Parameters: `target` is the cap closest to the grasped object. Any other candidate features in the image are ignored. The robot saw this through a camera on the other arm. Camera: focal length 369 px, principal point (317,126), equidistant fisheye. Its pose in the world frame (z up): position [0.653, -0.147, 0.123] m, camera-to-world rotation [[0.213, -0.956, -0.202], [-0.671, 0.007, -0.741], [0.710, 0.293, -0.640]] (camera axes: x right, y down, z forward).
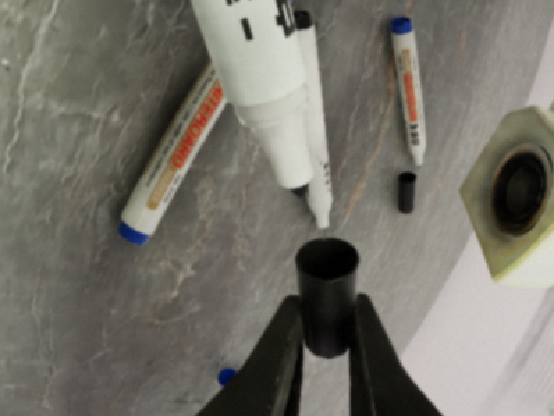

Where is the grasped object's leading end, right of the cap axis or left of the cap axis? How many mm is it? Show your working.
Leading end at (302,196), cap at (327,257)
Gap along the axis ≈ 17.4 mm
Pushed straight in, it lands at (306,260)
Its miss has a component of 21.0 px left
Scale that way ≈ 4.58 px/mm
Offset = 21.0 / 4.58 = 4.6 mm
So: 4.6 mm left

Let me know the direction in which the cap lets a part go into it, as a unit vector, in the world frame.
[-0.95, -0.32, 0.02]

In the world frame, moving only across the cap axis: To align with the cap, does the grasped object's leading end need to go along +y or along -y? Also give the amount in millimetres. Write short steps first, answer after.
Move right ≈ 4.6 mm, along [0.24, -0.68, 0.69]
Move farther from the camera ≈ 0.6 mm, along [0.20, -0.66, -0.72]
y: 4.6 × -0.68 + 0.6 × -0.66 = -3.5 mm
So: 3.5 mm -y

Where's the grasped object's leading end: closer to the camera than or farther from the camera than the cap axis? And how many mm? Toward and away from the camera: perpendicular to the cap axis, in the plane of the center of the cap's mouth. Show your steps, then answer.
Leading end at (302,196), cap at (327,257)
Gap along the axis ≈ 17.4 mm
Pushed straight in, it lands at (306,260)
Its miss has a component of 1.9 px closer to the camera
Scale that way ≈ 3.17 px/mm
Offset = 1.9 / 3.17 = 0.6 mm
So: 0.6 mm closer

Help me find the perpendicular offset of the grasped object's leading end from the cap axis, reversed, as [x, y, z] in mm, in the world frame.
[1.2, -3.5, 2.7]

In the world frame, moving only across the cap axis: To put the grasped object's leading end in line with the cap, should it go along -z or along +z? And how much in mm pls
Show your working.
Move right ≈ 4.6 mm, along [0.24, -0.68, 0.69]
Move farther from the camera ≈ 0.6 mm, along [0.20, -0.66, -0.72]
z: 4.6 × 0.69 + 0.6 × -0.72 = 2.7 mm
So: 2.7 mm +z

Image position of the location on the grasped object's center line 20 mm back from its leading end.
(272,105)

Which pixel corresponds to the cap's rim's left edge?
(299,258)

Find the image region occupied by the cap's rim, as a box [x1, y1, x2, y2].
[299, 239, 355, 278]

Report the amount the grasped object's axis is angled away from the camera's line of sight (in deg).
50

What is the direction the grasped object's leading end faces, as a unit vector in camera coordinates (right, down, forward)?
[0.22, 0.84, 0.50]

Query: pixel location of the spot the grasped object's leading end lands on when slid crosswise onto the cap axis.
(326,193)

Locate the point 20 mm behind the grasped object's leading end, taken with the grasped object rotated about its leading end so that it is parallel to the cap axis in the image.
(297,97)
